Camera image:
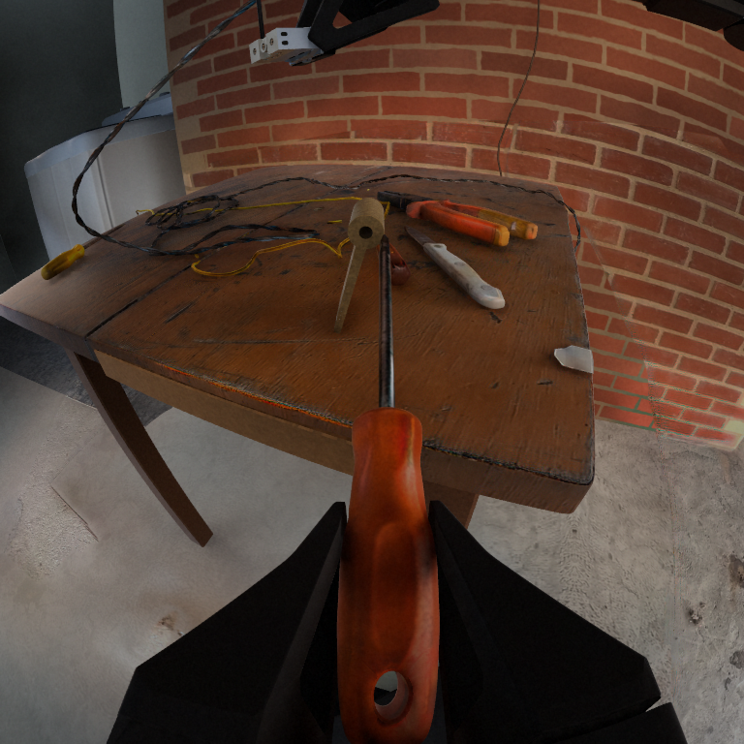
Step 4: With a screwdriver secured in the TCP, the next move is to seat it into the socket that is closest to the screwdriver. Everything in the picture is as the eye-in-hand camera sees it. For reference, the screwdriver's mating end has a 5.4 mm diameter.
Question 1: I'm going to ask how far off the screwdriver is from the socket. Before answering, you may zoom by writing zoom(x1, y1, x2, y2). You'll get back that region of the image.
zoom(330, 180, 430, 280)
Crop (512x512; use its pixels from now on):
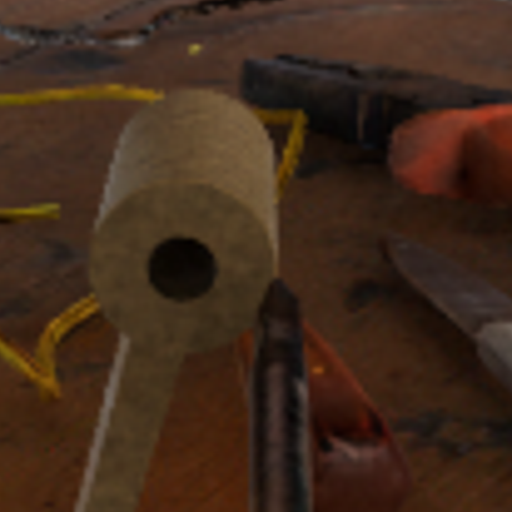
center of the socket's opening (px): [181, 269]
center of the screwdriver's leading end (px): [276, 280]
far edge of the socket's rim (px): [180, 301]
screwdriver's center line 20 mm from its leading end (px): [279, 396]
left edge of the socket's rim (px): [146, 267]
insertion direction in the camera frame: [0.02, -0.63, 0.78]
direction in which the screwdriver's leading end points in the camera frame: [0.01, -0.79, 0.61]
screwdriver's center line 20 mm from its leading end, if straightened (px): [277, 351]
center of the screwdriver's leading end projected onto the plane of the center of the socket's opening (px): [276, 269]

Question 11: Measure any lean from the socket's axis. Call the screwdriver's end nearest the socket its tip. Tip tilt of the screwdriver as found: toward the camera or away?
As found, the tip is tilted 13° toward the camera.

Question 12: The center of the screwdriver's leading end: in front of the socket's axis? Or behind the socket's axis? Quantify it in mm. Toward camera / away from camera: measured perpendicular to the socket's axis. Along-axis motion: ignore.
0.5 mm in front

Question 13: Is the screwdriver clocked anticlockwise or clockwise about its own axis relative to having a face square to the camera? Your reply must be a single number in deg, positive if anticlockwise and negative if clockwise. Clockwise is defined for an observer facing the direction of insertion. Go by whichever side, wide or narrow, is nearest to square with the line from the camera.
-23

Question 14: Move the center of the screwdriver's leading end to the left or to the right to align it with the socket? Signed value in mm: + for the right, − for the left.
-9.4

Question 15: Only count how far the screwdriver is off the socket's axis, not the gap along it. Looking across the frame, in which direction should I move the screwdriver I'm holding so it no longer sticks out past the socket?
To the left.

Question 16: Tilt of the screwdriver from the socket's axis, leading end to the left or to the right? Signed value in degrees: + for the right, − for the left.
-1
